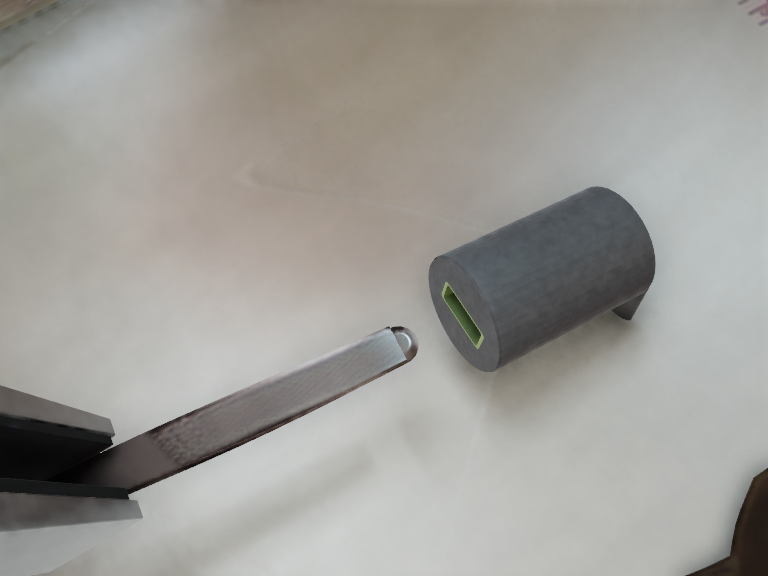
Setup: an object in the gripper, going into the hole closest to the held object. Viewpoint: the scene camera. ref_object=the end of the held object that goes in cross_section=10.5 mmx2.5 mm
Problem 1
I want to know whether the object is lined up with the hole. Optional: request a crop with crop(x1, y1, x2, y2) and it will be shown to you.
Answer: crop(270, 170, 590, 490)
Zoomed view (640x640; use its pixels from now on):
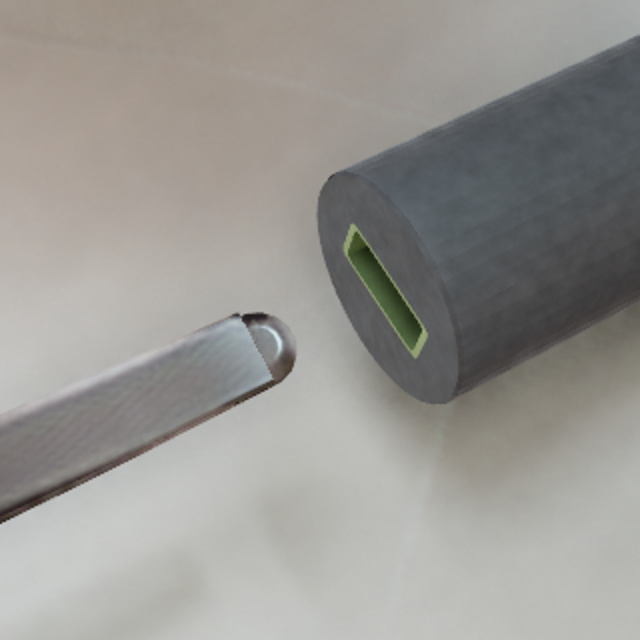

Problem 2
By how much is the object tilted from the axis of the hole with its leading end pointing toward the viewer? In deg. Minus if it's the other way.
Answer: 8

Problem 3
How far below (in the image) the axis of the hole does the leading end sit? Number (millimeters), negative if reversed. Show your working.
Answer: Leading end at (292, 332), hole at (383, 290)
Gap along the axis ≈ 12.7 mm
Pushed straight in, it lands at (384, 287)
Its miss has a component of 2.8 px toward the top of the picture
Scale that way ≈ 8.53 px/mm
Offset = 2.8 / 8.53 = 0.3 mm
Final answer: -0.3

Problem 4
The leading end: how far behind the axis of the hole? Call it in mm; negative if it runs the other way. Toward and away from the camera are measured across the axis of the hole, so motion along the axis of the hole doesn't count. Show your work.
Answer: Leading end at (292, 332), hole at (383, 290)
Gap along the axis ≈ 12.7 mm
Pushed straight in, it lands at (384, 287)
Its miss has a component of 1.5 px toward the viewer
Scale that way ≈ 3.26 px/mm
Offset = 1.5 / 3.26 = 0.5 mm
Final answer: -0.5

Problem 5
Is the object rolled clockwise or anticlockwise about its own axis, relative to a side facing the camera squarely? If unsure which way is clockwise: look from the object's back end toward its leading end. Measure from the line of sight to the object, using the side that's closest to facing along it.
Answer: Anticlockwise

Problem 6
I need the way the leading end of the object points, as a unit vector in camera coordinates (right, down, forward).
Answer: [0.90, -0.41, 0.17]

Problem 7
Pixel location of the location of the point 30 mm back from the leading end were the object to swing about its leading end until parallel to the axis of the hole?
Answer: (57, 447)
